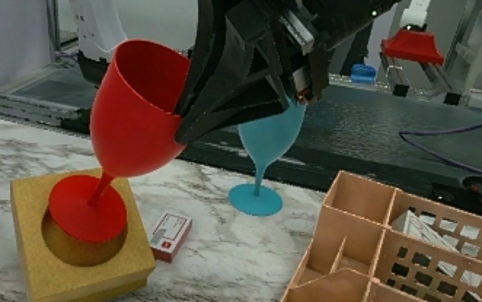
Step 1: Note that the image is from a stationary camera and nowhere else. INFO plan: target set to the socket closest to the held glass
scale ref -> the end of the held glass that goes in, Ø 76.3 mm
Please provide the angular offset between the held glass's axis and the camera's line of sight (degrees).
40
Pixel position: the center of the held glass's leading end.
[88, 207]
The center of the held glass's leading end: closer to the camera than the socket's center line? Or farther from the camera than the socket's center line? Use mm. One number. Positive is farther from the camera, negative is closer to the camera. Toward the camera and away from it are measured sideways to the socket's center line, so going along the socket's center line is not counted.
+13
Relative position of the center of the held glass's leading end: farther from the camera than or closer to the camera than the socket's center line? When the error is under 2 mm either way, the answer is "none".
Farther
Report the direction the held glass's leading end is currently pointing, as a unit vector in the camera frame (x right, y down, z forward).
[-0.49, 0.66, 0.57]
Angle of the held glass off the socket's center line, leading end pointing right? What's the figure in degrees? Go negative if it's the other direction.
-6
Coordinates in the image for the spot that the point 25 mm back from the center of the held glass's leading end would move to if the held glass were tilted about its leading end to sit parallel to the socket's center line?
[93, 195]
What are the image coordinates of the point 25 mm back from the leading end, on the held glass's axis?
[98, 191]
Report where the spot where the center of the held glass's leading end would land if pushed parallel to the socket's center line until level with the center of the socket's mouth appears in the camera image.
[86, 212]
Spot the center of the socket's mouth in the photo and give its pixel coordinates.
[86, 225]
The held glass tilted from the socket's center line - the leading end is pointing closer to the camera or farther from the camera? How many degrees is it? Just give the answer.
12 deg closer
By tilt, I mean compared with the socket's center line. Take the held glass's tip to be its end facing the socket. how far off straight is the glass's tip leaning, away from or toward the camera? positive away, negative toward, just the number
-12°
